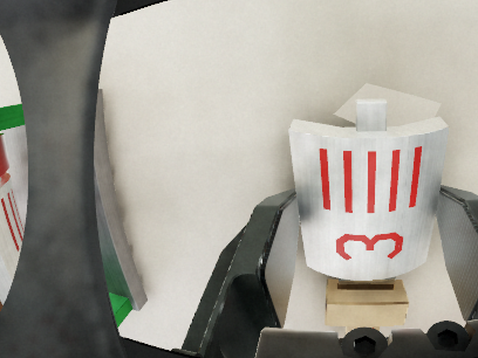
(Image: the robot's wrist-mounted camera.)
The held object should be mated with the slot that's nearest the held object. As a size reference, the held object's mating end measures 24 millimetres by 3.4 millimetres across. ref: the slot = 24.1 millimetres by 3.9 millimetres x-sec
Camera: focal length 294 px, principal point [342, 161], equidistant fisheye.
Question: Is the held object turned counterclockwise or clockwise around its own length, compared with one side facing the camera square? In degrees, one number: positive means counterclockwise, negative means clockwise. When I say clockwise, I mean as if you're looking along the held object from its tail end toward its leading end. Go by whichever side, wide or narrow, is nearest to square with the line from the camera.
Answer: 5.2
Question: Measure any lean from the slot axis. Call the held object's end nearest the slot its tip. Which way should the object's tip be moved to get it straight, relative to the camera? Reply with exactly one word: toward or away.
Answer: toward
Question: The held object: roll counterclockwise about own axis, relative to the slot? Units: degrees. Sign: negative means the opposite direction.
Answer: -0.6
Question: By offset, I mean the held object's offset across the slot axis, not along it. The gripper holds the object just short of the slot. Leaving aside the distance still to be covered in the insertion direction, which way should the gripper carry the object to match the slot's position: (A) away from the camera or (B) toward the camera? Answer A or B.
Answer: B
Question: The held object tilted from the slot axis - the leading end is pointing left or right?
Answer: right
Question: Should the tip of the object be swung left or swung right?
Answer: It should be swung left.
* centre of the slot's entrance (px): [366, 286]
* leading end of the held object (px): [366, 281]
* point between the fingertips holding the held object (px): [367, 192]
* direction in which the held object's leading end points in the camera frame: [0.03, 0.89, 0.46]
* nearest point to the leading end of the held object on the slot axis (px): [366, 284]
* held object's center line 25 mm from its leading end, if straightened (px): [372, 230]
